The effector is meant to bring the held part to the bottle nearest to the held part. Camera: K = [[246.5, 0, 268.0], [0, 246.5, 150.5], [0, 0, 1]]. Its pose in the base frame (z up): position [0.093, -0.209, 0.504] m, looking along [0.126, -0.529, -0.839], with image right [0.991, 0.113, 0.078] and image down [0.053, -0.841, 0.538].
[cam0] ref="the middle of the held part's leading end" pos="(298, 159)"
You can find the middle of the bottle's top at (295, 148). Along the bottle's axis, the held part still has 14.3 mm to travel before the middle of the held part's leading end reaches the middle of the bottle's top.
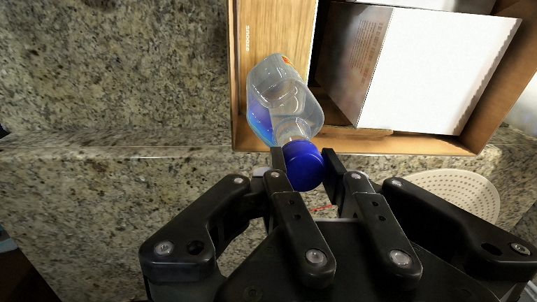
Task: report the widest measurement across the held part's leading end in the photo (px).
43 px

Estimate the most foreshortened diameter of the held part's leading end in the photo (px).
38 px

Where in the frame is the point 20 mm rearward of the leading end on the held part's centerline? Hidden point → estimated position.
(303, 172)

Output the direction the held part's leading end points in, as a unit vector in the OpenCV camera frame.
[-0.04, -0.40, 0.91]

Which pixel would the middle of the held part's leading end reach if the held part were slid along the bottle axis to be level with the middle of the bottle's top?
(295, 148)

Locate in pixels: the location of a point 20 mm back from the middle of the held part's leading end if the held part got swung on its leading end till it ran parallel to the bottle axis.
(303, 176)

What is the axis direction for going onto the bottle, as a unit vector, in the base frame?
[0.00, 0.00, -1.00]

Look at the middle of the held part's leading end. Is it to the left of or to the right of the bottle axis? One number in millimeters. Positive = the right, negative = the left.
0

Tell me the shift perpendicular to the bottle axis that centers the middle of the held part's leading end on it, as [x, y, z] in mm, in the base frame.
[0.4, 0.1, 0.0]

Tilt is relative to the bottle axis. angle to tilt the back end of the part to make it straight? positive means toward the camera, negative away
-9.1°

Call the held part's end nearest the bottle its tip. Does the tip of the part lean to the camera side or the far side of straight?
It leans to the far side, by 9.1°.
